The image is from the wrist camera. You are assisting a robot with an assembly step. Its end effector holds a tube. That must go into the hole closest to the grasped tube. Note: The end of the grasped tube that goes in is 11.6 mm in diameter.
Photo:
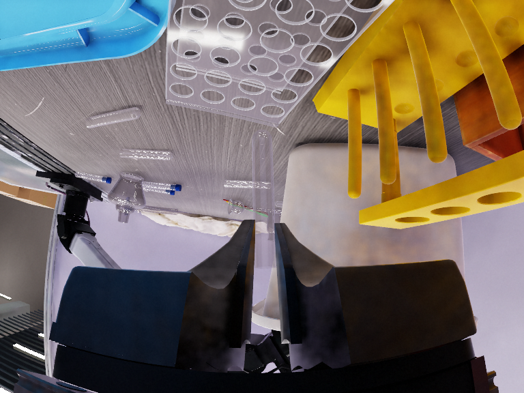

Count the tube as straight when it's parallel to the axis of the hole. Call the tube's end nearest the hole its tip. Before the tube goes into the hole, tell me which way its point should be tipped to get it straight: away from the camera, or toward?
Away
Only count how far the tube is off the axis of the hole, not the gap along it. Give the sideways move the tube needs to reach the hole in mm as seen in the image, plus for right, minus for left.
+5.1 mm
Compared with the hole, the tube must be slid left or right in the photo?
Right
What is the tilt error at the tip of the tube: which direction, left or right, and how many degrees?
Left, 7.4°
